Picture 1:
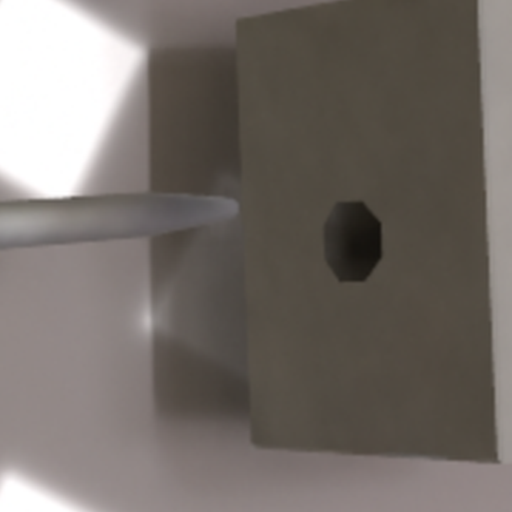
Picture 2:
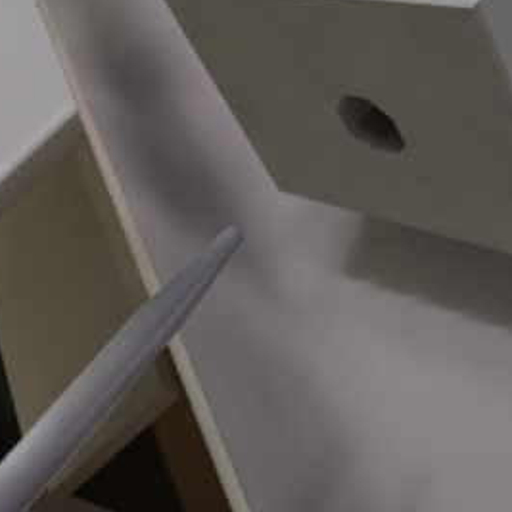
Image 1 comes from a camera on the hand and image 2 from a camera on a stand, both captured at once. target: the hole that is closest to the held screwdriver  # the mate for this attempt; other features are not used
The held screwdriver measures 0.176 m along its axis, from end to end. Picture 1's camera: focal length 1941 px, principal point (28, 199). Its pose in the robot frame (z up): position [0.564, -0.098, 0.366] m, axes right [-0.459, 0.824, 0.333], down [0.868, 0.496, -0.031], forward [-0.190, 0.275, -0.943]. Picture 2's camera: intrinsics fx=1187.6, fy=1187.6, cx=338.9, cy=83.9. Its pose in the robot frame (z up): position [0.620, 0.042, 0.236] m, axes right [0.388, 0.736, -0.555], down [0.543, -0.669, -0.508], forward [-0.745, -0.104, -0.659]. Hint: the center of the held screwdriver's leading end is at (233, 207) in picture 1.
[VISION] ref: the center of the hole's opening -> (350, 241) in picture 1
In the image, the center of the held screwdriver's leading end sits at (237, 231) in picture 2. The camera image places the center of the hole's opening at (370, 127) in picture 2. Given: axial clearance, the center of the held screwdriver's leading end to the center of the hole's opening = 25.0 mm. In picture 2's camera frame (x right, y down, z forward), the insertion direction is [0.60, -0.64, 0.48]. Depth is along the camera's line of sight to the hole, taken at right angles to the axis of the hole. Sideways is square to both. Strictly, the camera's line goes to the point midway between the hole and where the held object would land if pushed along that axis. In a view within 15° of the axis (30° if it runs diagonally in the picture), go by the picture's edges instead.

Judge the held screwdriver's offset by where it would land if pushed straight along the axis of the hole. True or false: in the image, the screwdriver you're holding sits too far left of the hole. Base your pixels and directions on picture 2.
True

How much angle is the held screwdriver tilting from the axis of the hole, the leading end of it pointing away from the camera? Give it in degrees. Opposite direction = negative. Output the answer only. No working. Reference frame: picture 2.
3.0

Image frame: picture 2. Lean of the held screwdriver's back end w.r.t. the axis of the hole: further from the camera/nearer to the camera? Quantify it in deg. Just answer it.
Nearer, 3.0°

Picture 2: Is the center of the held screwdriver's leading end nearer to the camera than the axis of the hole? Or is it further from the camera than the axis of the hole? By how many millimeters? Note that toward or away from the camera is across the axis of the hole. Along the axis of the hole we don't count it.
Further, 2.9 mm

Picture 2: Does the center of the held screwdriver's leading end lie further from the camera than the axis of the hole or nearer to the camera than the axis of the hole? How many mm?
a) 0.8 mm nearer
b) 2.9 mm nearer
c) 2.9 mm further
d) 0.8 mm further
c

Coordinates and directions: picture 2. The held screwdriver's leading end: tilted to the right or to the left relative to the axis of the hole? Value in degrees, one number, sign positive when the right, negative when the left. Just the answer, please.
-1.4

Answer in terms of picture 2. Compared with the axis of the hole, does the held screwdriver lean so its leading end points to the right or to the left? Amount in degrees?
Left, 1.4°
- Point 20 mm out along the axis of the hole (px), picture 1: (252, 243)
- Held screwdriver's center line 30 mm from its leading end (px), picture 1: (67, 220)
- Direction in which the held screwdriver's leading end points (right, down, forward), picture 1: [0.77, -0.05, 0.63]
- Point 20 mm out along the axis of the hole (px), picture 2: (287, 221)
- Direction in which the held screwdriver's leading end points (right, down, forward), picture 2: [0.56, -0.64, 0.53]
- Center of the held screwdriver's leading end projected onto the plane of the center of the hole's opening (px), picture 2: (343, 114)
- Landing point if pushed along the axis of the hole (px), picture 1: (357, 207)

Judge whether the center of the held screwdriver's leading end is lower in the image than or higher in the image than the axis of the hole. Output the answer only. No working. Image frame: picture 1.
Higher
